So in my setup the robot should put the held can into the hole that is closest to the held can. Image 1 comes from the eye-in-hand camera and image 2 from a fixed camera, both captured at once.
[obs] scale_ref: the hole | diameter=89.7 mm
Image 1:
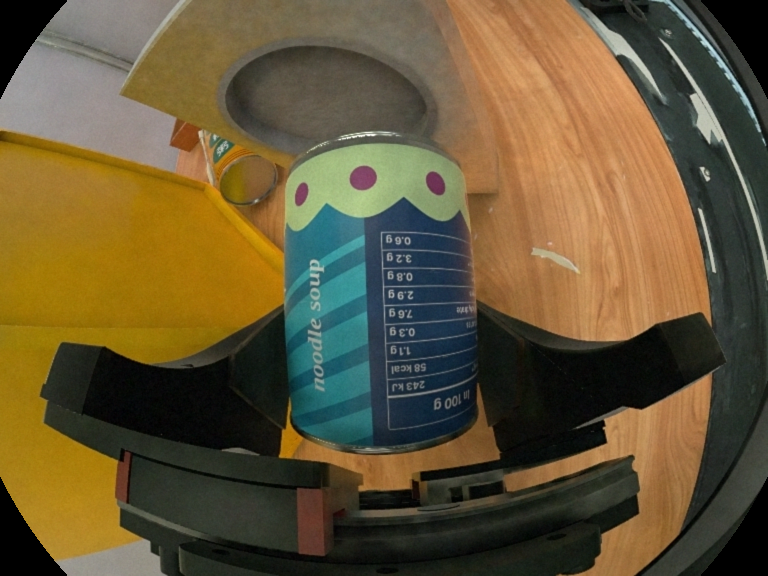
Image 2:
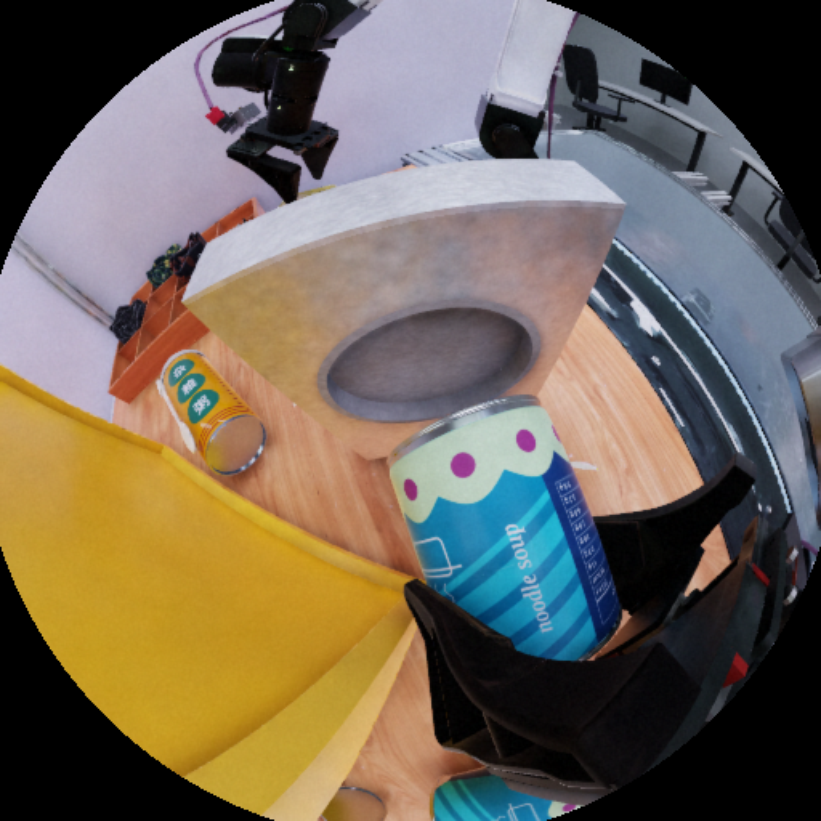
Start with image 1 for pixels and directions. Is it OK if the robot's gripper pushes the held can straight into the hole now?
Not yet. Swing the held can's tail end 6.9° left and 4.1° to the far side, pivoting on its leading end. Move the held can 27.6 mm left and 19.9 mm to the near side. Then slide it straight in.
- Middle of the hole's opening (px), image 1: (324, 117)
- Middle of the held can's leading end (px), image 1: (375, 178)
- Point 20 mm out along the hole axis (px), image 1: (316, 156)
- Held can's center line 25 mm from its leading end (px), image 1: (376, 226)
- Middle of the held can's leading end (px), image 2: (464, 436)
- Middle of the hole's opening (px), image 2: (433, 379)
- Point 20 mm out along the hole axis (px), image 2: (443, 422)
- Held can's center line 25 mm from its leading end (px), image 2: (482, 482)
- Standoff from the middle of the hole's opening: 18.8 mm
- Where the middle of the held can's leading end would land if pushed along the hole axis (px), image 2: (456, 403)
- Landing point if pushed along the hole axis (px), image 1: (378, 145)
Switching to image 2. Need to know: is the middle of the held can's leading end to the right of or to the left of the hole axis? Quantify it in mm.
8.0 mm right
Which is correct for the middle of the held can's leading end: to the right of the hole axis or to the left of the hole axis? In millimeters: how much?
8.0 mm right
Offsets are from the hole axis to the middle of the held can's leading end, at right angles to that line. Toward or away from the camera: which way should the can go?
Toward the camera
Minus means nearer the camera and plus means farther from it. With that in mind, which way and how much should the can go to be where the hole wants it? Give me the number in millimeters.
-33.1 mm
